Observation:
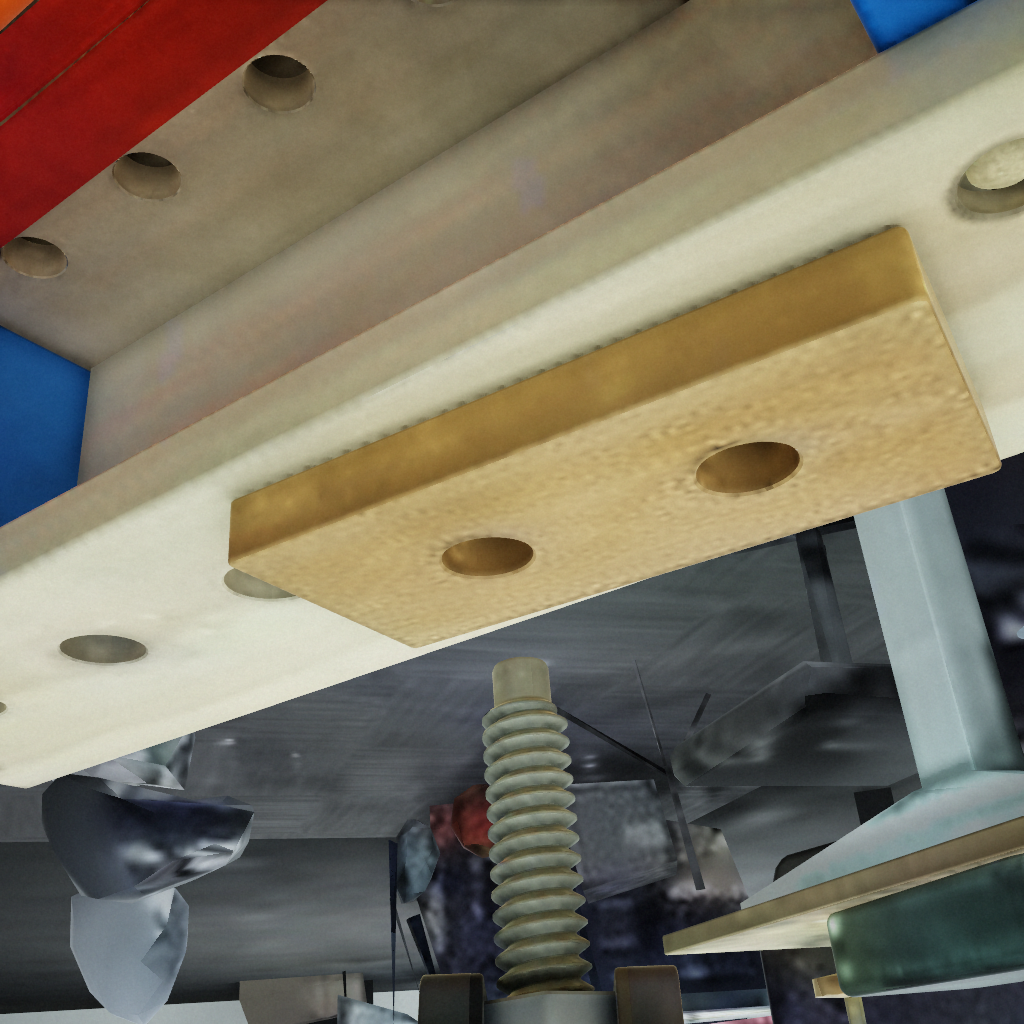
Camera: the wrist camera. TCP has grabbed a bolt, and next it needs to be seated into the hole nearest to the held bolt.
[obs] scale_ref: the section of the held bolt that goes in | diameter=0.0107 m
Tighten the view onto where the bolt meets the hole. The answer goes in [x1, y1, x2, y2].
[270, 380, 810, 920]
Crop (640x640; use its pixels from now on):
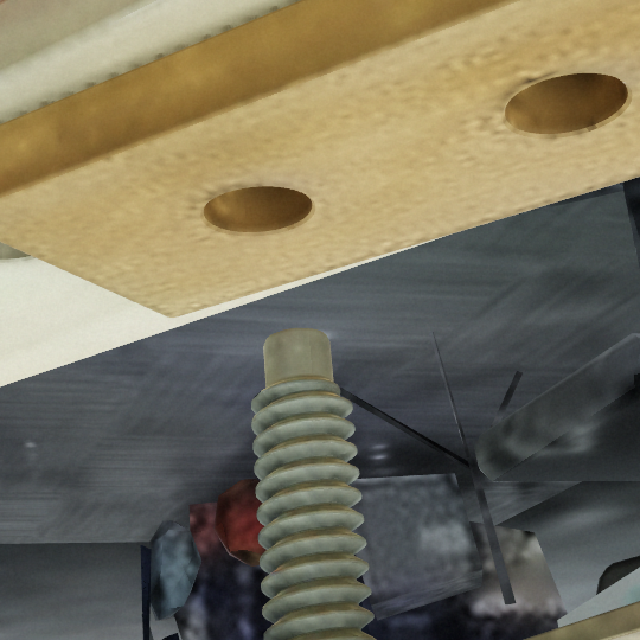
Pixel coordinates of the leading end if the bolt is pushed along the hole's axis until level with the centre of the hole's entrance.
[286, 231]
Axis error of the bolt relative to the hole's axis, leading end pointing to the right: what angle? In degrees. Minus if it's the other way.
0.4
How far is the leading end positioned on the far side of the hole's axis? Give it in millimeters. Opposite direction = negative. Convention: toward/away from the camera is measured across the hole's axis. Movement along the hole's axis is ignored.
5.9
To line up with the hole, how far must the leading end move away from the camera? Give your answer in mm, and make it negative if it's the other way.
-5.9
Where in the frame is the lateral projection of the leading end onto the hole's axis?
[266, 323]
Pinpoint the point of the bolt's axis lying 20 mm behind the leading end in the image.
[310, 518]
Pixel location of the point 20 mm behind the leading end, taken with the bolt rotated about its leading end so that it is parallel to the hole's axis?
[312, 522]
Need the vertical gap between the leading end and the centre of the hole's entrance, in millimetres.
13.2
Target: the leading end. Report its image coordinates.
[296, 339]
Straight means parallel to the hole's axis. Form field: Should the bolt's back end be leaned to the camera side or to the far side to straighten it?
The back end should be leaned 4.4° to the far side.
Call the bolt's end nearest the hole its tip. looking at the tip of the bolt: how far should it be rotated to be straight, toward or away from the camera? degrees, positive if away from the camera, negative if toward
-4.4°
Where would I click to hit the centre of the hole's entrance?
[258, 212]
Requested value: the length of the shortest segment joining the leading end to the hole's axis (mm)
6.7
